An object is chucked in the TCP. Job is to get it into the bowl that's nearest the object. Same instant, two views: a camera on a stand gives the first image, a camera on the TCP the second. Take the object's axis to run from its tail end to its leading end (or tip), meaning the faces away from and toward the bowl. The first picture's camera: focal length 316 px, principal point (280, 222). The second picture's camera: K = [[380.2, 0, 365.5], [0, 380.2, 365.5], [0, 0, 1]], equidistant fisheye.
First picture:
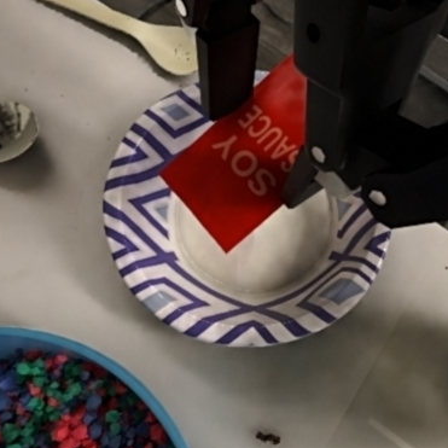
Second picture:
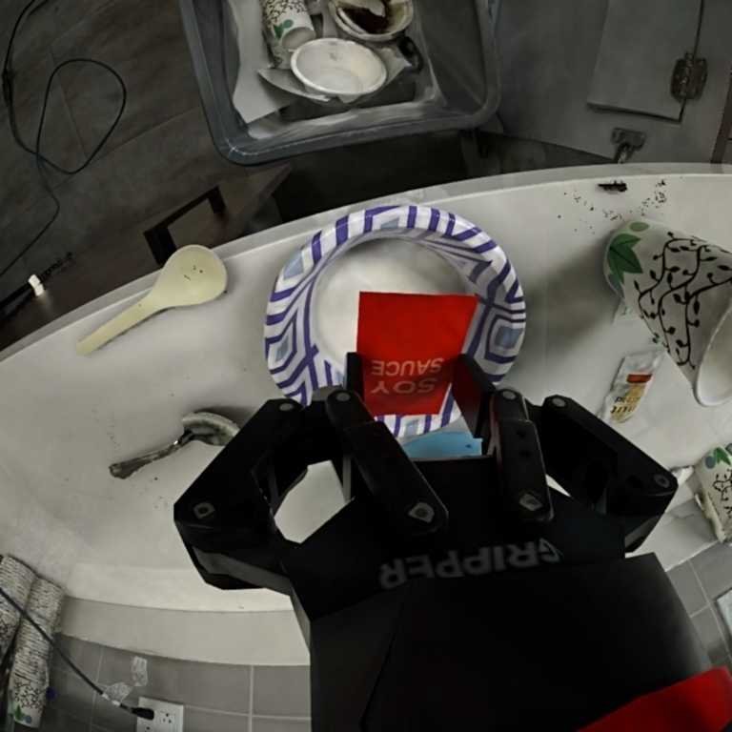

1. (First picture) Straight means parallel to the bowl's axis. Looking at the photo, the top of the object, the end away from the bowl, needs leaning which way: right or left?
right
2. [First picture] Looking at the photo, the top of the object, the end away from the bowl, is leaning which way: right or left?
left
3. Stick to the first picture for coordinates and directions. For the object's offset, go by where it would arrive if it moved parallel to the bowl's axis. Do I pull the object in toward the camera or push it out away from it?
Pull it in toward the camera, 9 mm.
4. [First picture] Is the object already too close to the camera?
No
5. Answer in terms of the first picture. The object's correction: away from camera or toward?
Toward the camera.
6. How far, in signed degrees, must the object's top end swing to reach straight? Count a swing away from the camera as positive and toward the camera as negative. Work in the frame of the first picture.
+8°
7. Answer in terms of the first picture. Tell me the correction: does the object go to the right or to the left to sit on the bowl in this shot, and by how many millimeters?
To the left, 7 millimeters
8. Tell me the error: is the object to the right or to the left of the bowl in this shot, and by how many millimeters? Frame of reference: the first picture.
To the right, 7 millimeters
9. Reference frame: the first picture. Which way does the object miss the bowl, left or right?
right
